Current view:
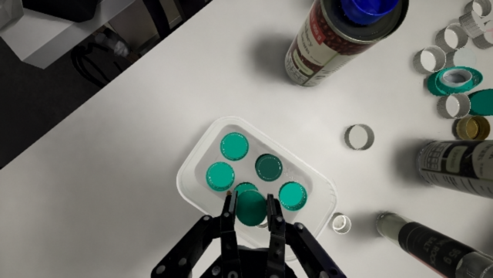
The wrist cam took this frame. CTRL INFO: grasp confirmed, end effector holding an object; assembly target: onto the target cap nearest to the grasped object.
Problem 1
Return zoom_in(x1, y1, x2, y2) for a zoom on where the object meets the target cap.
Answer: zoom_in(200, 170, 300, 270)
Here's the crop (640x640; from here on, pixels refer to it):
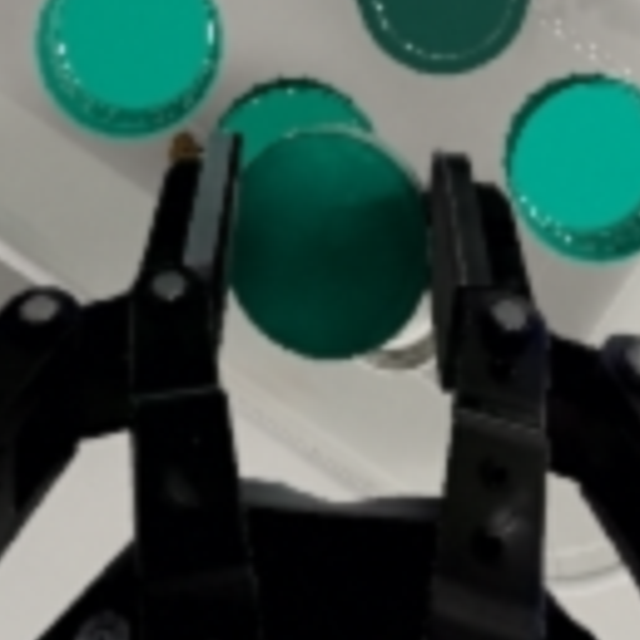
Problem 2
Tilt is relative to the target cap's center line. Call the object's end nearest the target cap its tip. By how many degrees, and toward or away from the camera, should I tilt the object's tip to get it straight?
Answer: 15 degrees, toward the camera.
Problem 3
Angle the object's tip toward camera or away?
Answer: toward
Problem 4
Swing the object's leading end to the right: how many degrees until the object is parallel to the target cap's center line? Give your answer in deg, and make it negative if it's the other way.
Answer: -11
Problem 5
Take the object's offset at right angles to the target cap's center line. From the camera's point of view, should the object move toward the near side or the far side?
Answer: Toward the near side.
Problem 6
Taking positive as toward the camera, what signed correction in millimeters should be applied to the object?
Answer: +3.9 mm
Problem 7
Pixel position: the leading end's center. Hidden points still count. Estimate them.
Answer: [332, 233]
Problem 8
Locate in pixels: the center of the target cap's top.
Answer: [293, 176]
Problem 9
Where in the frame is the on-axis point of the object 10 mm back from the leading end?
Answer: [324, 243]
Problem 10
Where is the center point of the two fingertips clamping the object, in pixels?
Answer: [332, 183]
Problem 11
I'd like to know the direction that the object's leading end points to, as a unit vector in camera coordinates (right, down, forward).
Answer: [0.19, 0.24, 0.95]
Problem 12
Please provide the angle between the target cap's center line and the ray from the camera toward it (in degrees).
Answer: 21°
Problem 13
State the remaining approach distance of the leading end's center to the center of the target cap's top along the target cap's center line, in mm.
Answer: Hard to tell from this far: roughly 18 to 43 mm. A closer look would help.
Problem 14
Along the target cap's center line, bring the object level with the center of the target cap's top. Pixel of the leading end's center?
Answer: [325, 189]
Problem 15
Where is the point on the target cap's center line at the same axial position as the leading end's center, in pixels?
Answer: [297, 218]
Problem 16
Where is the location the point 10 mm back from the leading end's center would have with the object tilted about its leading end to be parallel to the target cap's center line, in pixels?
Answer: [336, 256]
